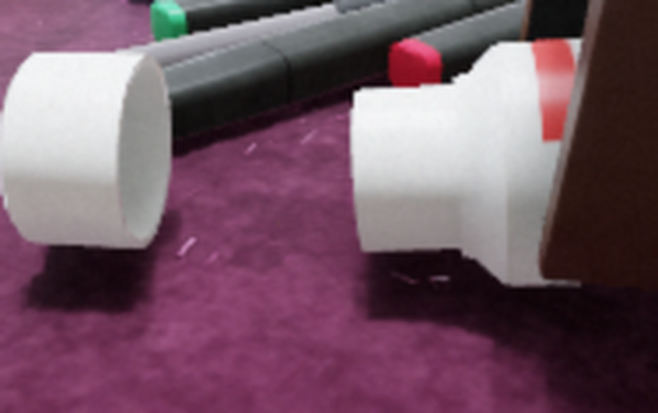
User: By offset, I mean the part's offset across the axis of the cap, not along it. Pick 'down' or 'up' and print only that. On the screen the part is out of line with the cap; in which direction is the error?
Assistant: down

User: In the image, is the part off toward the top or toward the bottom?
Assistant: Bottom

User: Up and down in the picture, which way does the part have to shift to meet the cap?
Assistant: Up

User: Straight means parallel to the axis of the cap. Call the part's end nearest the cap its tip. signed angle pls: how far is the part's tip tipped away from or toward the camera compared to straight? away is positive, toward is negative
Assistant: +3°

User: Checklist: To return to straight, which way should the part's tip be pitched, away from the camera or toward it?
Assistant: The tip should be pitched 3° toward the camera.

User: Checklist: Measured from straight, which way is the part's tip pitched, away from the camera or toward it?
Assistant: The tip is pitched 3° away from the camera.

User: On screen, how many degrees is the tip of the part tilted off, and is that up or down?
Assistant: 5°, down

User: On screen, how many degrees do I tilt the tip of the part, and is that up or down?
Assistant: 5°, up

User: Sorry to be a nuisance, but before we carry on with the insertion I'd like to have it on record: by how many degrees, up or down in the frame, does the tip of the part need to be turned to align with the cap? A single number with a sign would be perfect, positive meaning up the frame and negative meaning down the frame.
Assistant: +5°
